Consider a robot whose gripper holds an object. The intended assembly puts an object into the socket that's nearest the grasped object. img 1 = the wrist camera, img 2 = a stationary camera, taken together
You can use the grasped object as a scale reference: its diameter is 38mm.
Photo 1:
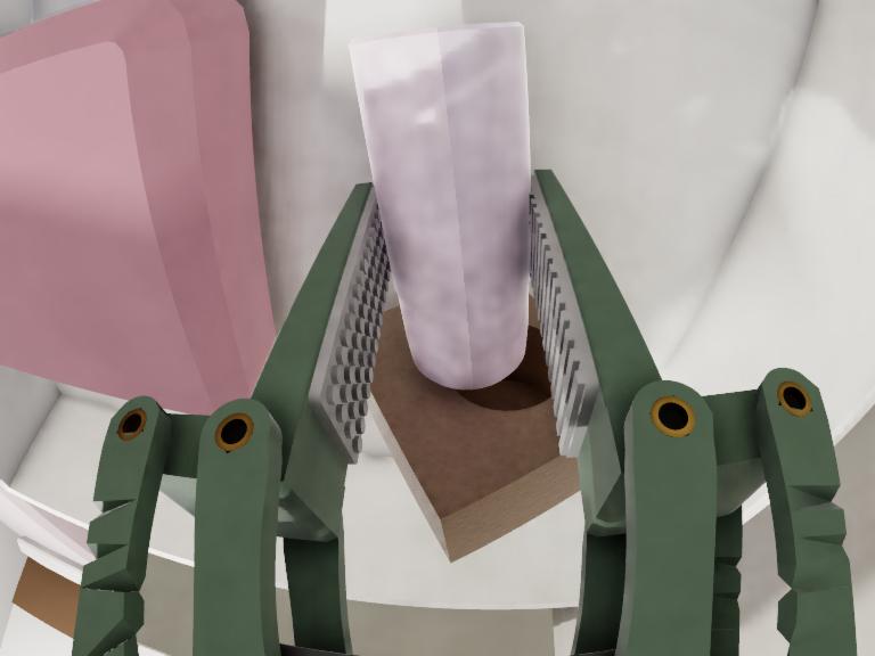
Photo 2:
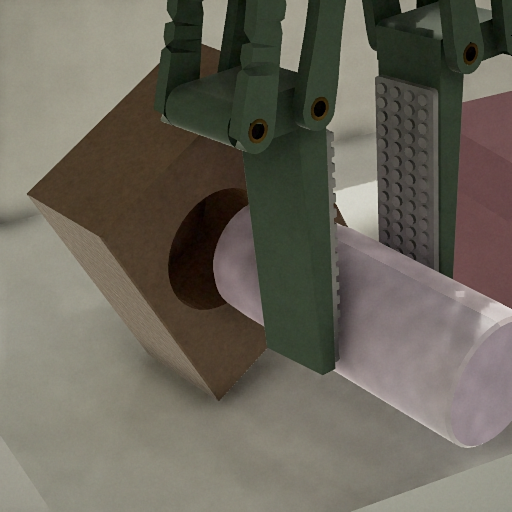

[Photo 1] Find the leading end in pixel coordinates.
(469, 352)

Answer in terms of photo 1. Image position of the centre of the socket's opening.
(506, 362)

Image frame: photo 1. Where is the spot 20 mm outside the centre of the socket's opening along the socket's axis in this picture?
(507, 313)

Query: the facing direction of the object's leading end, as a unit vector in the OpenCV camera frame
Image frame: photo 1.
[0.11, 0.77, 0.63]

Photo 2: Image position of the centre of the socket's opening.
(219, 249)

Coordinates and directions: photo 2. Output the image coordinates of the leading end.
(253, 248)

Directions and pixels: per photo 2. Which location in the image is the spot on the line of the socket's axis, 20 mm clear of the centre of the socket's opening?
(263, 273)

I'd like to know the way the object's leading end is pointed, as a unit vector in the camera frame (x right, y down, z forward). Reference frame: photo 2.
[-0.67, -0.37, 0.65]

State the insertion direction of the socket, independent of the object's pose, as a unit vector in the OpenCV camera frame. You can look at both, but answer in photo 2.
[-0.65, -0.35, 0.67]

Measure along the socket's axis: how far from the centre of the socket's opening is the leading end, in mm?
1.7 mm

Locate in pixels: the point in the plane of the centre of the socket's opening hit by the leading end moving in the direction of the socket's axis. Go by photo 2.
(249, 247)

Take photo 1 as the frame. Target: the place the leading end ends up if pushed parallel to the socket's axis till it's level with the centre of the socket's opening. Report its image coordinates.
(469, 356)

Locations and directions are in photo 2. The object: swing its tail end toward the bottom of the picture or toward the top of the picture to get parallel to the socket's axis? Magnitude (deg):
0.7° up

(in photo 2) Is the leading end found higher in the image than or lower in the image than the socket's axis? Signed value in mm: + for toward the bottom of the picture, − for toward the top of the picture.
-5.0

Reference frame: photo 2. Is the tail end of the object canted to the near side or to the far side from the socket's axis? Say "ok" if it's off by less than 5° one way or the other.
ok

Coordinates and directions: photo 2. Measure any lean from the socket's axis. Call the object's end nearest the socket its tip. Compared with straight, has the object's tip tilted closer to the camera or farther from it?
Closer to the camera.

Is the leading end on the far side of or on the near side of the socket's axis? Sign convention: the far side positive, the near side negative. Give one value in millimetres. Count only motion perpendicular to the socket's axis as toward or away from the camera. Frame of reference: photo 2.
+11.2

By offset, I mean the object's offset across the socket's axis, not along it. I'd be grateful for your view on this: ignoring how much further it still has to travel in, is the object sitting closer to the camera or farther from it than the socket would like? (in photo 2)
farther
